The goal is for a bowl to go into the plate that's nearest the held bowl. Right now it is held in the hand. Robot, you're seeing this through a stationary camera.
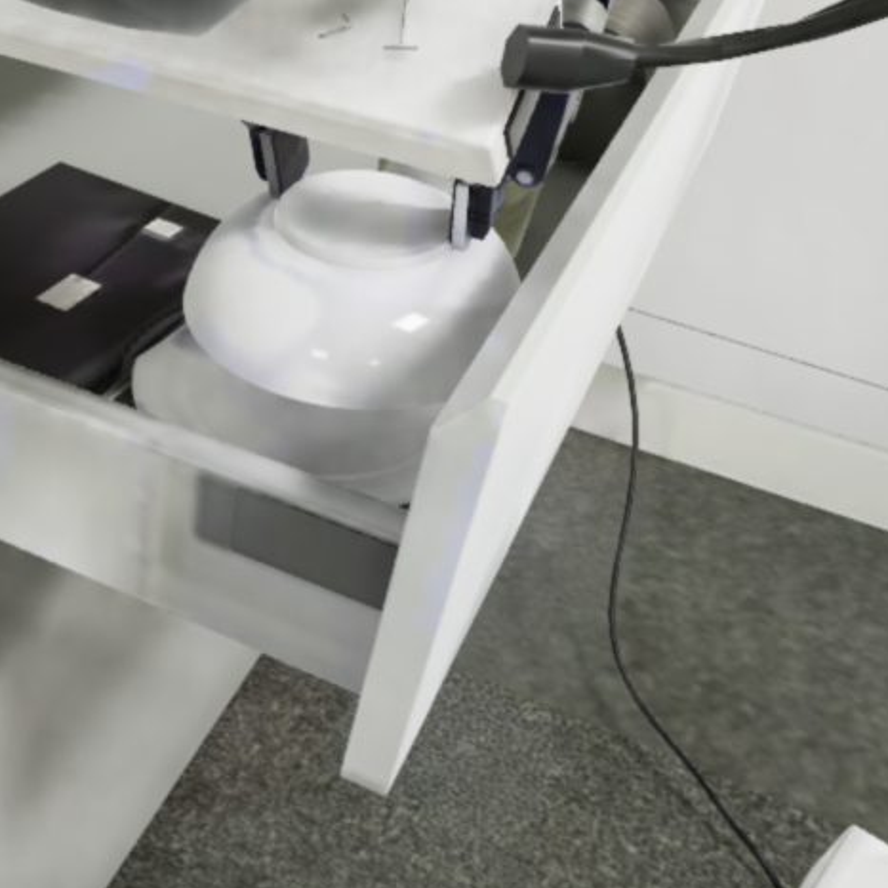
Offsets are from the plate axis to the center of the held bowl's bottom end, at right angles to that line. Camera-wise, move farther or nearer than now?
Farther

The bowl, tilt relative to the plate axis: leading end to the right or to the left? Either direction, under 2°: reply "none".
none

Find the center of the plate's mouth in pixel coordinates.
[319, 380]

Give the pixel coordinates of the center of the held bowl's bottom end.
[352, 305]

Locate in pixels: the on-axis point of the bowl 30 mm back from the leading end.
[363, 234]

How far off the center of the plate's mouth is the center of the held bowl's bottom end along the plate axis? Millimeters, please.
51.6 mm

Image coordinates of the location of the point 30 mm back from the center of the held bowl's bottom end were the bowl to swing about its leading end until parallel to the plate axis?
[364, 234]

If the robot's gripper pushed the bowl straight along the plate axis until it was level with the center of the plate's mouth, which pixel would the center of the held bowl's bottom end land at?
[334, 411]
